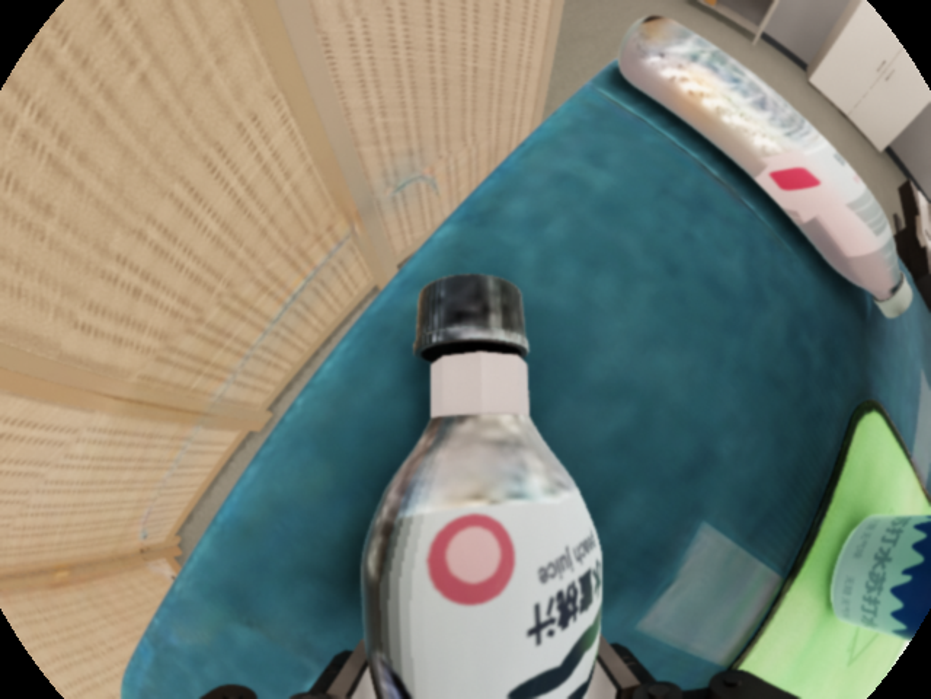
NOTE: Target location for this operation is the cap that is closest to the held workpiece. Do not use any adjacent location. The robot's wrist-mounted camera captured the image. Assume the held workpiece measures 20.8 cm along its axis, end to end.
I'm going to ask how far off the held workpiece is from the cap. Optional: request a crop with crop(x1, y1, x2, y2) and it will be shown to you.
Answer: crop(300, 199, 800, 699)
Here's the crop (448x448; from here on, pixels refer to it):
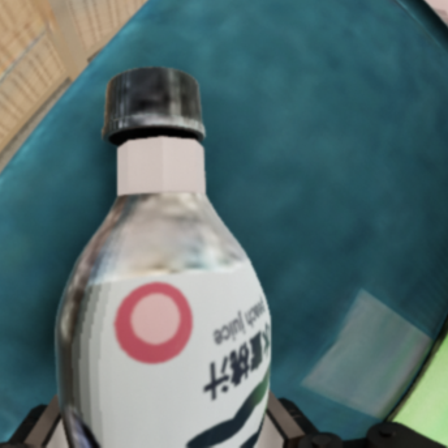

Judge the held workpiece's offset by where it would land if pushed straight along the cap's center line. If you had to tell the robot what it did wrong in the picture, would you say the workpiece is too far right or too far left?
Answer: I'd say it's too far right.

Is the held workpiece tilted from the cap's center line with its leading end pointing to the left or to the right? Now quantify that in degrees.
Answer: 0.1° left

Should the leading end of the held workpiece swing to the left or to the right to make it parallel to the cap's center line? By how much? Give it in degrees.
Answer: 0.1° right
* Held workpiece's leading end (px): (160, 147)
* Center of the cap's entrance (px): (153, 139)
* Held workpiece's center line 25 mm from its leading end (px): (162, 225)
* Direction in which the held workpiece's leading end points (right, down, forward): [-0.01, -0.96, 0.27]
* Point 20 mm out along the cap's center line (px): (154, 201)
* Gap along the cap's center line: 2.5 mm
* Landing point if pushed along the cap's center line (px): (160, 140)
